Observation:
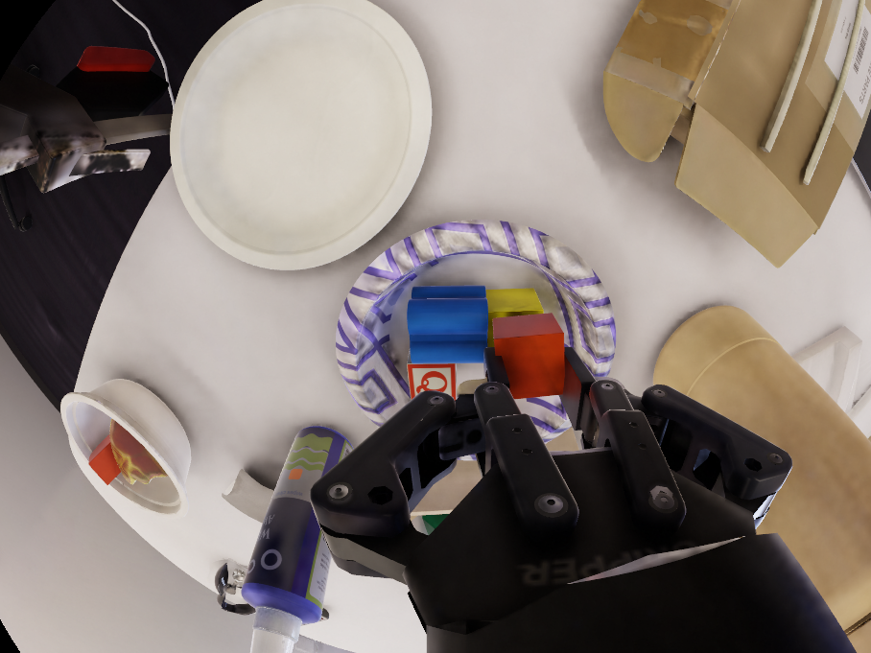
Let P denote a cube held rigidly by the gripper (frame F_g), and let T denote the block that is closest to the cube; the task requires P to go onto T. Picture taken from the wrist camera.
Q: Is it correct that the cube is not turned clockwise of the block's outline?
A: Yes
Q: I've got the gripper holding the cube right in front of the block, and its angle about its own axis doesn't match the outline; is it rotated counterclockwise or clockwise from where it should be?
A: It's rotated 4° counterclockwise from where it should be.
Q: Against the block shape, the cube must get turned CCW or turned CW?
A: CW
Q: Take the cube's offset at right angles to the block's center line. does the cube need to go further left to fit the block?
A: yes
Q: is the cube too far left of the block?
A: no
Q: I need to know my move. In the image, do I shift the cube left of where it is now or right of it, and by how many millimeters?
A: Left of it, 4 mm
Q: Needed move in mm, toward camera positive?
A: -2 mm
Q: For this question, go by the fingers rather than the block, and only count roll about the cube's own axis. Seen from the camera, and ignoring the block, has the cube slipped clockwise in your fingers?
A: No
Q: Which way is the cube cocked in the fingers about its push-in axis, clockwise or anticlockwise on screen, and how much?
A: anticlockwise, 7°
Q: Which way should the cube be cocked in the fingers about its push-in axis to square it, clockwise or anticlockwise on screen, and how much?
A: clockwise, 7°
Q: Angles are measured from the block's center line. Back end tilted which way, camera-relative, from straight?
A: Toward the camera.
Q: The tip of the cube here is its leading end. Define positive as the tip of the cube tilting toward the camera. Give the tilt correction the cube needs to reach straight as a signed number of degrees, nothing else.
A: 10
